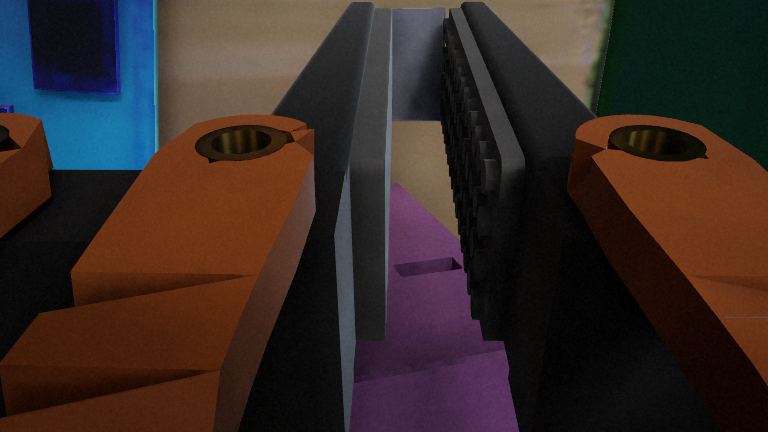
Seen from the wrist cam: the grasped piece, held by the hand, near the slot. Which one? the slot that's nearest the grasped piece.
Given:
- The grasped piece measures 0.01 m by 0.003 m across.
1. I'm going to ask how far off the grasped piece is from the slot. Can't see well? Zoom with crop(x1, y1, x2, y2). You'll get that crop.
crop(210, 0, 590, 380)
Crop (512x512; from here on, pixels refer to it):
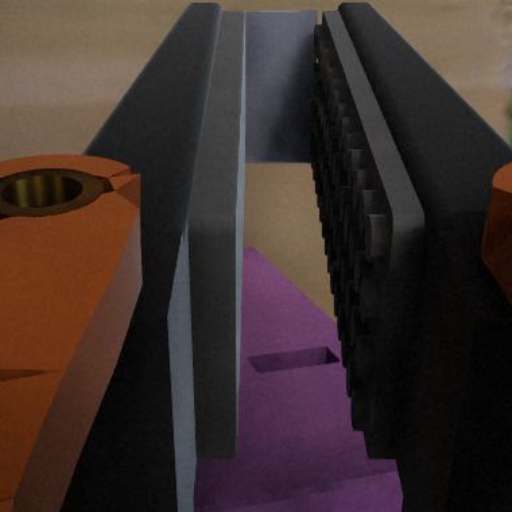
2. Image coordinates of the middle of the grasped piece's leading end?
[277, 163]
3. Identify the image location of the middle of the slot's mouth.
[293, 359]
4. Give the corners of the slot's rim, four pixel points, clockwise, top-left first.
[245, 357], [326, 346], [341, 361], [257, 373]
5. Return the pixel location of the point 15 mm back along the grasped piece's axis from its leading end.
[279, 50]
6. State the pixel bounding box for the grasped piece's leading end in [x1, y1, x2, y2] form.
[240, 163, 314, 163]
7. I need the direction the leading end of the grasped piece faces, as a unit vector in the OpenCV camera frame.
[0.00, 0.99, 0.16]
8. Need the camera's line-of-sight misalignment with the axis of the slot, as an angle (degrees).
65.5
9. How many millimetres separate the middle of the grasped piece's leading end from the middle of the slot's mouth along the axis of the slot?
30.3 mm
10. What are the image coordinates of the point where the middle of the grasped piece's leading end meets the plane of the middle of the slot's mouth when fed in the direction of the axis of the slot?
[278, 363]
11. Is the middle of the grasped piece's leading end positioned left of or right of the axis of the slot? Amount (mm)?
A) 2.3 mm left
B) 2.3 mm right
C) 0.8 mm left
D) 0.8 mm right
A
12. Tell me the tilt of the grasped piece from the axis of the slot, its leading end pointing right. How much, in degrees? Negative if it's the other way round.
-0.7
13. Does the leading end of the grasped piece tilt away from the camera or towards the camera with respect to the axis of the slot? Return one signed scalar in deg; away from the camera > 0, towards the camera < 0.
-10.5
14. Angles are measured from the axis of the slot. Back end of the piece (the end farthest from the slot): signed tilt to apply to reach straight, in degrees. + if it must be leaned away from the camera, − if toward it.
-10.5°
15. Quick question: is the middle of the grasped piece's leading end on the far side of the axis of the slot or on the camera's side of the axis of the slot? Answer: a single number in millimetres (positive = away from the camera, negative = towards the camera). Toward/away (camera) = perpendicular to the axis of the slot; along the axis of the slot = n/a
-1.5
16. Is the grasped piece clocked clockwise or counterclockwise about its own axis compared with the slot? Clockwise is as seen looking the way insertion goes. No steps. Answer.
Clockwise
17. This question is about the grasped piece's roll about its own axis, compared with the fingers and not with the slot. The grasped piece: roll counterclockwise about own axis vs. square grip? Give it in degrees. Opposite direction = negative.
-8.6
